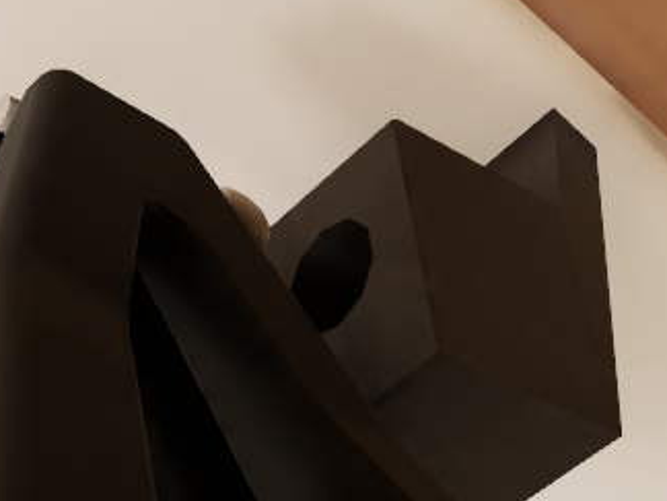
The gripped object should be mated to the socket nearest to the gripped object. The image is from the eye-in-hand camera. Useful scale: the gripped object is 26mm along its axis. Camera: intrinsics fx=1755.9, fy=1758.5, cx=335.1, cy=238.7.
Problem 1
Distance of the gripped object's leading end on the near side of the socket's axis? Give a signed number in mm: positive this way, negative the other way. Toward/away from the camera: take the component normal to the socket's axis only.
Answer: -2.9
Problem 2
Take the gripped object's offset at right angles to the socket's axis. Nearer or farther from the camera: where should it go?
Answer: nearer
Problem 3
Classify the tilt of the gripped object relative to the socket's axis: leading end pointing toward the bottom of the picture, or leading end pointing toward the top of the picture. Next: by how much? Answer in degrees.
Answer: 1 degree down
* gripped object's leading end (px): [256, 241]
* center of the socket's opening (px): [330, 277]
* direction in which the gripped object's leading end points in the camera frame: [0.75, 0.38, 0.55]
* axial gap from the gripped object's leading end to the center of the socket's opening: 6.7 mm
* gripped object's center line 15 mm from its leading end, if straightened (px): [115, 175]
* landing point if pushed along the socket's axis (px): [314, 268]
